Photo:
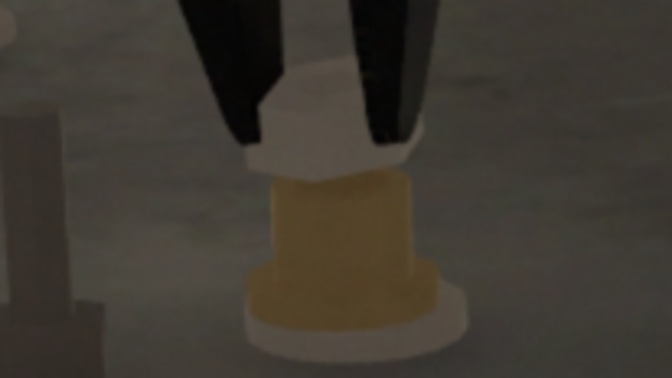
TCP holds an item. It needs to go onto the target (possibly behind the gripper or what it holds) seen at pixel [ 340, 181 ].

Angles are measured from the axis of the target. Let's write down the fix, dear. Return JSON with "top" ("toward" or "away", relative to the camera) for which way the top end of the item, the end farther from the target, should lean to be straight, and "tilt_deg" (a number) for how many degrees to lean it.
{"top": "away", "tilt_deg": 3}
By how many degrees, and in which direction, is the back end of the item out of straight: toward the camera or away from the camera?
3°, toward the camera
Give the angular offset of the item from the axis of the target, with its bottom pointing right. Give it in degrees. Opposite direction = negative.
5
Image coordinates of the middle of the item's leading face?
(335, 151)
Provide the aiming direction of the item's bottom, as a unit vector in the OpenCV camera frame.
[0.15, 0.90, 0.41]
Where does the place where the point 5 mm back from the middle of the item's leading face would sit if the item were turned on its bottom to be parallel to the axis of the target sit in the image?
(333, 82)
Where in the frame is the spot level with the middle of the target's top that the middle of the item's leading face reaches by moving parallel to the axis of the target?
(336, 180)
